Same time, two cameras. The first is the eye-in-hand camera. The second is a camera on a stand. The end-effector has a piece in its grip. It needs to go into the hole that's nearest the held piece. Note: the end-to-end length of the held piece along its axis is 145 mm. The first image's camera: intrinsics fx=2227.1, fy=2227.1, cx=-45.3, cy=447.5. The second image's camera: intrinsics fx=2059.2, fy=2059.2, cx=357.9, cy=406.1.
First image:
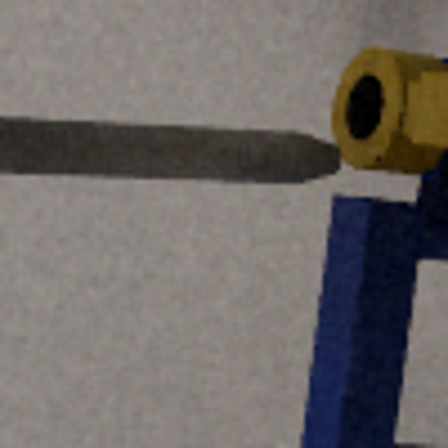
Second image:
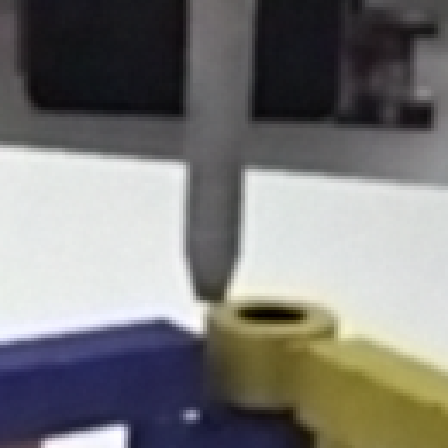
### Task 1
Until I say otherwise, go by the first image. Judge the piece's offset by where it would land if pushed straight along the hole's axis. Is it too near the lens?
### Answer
No
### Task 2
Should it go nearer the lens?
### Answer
Yes
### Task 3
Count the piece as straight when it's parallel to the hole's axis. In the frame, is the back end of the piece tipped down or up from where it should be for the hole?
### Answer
down
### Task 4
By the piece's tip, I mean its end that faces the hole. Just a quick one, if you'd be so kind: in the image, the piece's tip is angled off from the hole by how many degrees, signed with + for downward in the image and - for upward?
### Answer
-3°
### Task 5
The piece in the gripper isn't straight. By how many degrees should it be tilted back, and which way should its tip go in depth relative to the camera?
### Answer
5°, tip toward the camera
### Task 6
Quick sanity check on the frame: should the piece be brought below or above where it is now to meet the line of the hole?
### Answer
Above
